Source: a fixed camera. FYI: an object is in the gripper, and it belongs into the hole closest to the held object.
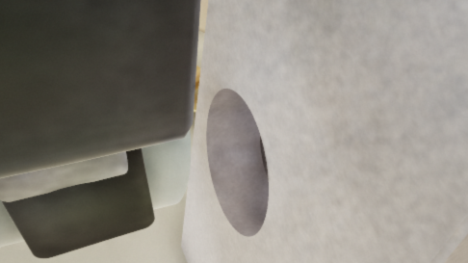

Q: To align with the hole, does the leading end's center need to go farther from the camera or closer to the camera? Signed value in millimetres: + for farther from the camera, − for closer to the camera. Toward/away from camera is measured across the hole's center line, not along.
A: -5.9
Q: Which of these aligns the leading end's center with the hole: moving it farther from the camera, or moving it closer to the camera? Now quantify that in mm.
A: closer, 5.9 mm
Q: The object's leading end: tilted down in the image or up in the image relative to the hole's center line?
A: down
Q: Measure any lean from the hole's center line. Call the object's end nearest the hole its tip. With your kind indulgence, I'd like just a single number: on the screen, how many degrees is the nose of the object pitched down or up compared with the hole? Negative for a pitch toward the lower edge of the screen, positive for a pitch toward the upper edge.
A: -4°
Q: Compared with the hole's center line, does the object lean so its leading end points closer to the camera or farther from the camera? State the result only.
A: farther
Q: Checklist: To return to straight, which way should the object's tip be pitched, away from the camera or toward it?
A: The tip should be pitched 3° toward the camera.
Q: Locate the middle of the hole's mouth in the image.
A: (232, 162)
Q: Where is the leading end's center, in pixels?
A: (167, 136)
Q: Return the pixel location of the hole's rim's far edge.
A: (208, 164)
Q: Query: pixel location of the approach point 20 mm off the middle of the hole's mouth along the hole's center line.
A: (159, 176)
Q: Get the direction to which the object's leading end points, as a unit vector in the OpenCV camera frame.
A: [0.82, -0.07, 0.56]
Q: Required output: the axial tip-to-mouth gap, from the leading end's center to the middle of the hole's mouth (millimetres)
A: 15.2 mm
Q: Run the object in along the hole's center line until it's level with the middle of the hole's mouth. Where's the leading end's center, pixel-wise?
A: (219, 129)
